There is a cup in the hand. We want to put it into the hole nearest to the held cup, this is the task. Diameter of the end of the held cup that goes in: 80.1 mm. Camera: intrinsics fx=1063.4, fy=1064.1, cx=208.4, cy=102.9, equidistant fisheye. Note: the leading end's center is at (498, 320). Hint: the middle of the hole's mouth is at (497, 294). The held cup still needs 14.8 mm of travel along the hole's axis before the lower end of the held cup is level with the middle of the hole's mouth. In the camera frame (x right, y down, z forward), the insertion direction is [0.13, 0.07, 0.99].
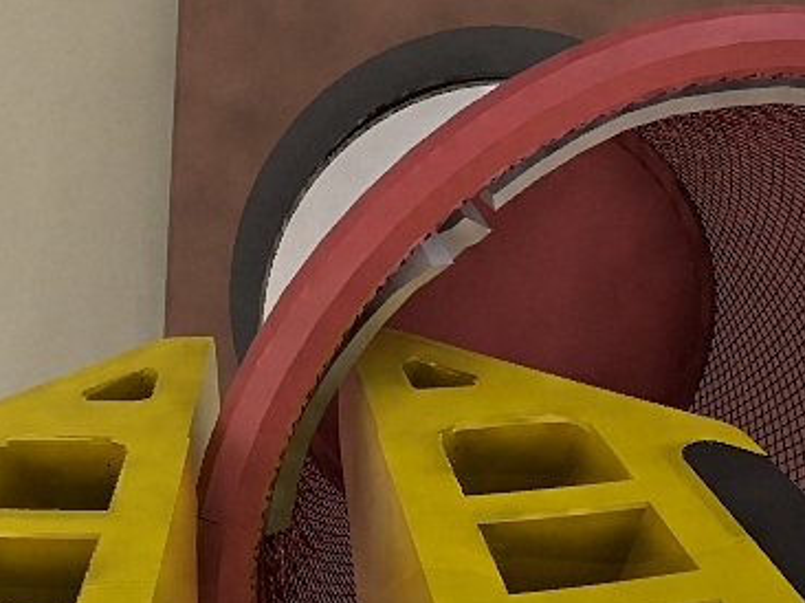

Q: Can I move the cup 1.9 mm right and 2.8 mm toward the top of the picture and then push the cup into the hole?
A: Not yet. Swing the cup's back end 5 degrees left and 6 degrees toward the top of the picture, pivoting on its leading end. Then make that move, and guide it straight in.
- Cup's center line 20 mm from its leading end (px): (527, 350)
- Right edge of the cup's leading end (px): (714, 308)
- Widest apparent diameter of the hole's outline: 442 px
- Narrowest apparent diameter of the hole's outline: 426 px
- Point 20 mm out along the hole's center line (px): (514, 307)
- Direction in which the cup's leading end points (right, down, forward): [0.04, -0.03, 1.00]
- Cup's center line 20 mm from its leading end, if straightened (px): (516, 338)
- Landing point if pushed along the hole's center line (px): (487, 310)
